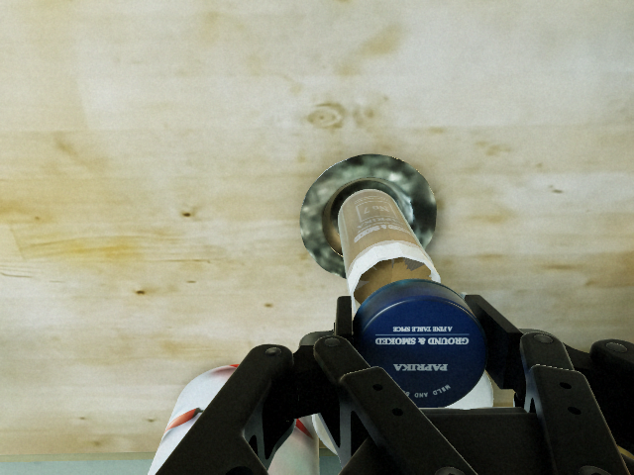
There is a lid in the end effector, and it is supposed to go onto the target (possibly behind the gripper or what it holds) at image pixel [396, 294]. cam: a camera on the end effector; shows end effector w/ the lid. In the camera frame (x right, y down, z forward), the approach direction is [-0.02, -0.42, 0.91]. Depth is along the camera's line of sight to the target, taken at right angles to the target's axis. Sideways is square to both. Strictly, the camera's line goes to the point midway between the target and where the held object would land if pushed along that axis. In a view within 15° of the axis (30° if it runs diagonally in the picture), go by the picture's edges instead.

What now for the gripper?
Tilt the lid's tail end 10 degrees farther from the camera, pivoting on its leading end. Then slide it straight on.

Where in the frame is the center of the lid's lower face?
(412, 335)

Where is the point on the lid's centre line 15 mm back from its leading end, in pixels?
(420, 356)

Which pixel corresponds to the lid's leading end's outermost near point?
(391, 282)

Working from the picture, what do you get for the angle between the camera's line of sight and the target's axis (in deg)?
36 degrees

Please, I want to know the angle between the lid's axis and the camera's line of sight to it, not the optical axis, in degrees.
33 degrees

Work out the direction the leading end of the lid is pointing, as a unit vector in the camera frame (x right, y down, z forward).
[0.05, -0.27, 0.96]

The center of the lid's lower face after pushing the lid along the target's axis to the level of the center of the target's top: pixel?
(396, 294)
